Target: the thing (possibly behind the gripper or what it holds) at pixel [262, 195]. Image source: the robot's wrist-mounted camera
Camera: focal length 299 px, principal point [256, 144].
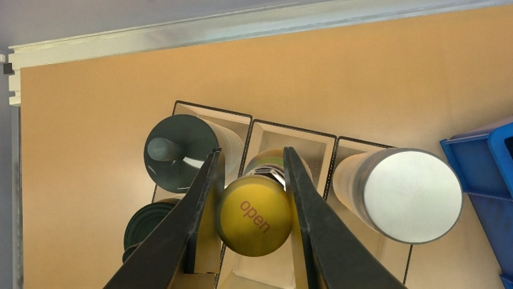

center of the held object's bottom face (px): [254, 211]
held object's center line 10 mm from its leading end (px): [253, 216]
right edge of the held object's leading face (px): [291, 211]
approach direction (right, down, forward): [0.14, 0.07, 0.99]
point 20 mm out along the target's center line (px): [256, 199]
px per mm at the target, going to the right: 2.0
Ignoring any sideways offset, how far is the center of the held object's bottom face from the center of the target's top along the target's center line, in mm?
Hard to tell when looking along the axis: about 8 to 24 mm. A look from the side would help.
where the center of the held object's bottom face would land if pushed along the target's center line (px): [258, 206]
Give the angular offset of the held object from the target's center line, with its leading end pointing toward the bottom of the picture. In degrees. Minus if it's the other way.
-3
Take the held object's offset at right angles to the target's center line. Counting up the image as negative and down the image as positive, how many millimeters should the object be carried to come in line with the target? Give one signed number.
-5.6 mm
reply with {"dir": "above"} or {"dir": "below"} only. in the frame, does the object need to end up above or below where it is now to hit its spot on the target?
{"dir": "above"}
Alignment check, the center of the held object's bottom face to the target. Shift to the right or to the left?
right
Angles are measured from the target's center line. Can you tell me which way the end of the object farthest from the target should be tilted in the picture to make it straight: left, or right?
Left
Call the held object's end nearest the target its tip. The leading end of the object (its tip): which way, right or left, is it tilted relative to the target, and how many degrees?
Left, 7°
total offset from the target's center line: 5.9 mm
